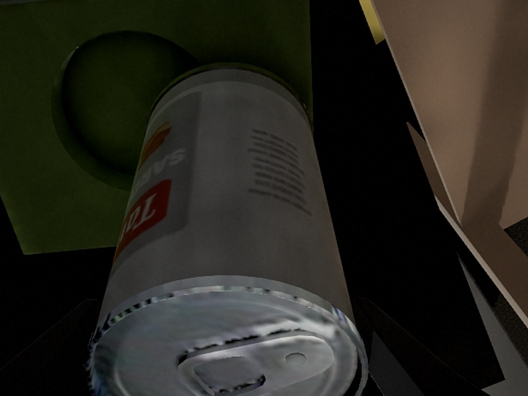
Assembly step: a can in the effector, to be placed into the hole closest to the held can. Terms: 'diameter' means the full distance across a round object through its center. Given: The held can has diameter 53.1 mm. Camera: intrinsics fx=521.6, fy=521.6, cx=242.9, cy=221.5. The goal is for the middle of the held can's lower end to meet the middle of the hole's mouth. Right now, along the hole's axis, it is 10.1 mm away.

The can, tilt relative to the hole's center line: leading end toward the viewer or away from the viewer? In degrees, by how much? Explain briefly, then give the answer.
Leading end at (229, 142)
50 mm back along its center line: (228, 249)
If it were straight, that would be at (226, 225)
The difference has a component of 23.4 px away from the viewer
At about 3.52 px/mm, that's 23.4 / 3.52 = 6.6 mm
Its rear end leans asin(6.6 / 50) = 8° that way, so its leading end points toward the viewer
Final answer: 8° toward

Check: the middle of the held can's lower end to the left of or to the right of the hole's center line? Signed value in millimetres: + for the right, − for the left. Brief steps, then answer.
Leading end at (229, 142), hole at (137, 118)
Gap along the axis ≈ 10.1 mm
Pushed straight in, it lands at (229, 131)
Its miss has a component of 93.2 px to the right
Scale that way ≈ 3.05 px/mm
Offset = 93.2 / 3.05 = 30.6 mm
Final answer: 30.6

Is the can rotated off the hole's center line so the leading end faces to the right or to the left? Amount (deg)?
2° left

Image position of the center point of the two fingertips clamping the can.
(227, 320)

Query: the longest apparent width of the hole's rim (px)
176

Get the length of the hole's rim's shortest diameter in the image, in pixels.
156

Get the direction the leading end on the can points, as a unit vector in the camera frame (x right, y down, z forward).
[-0.01, -0.64, 0.77]
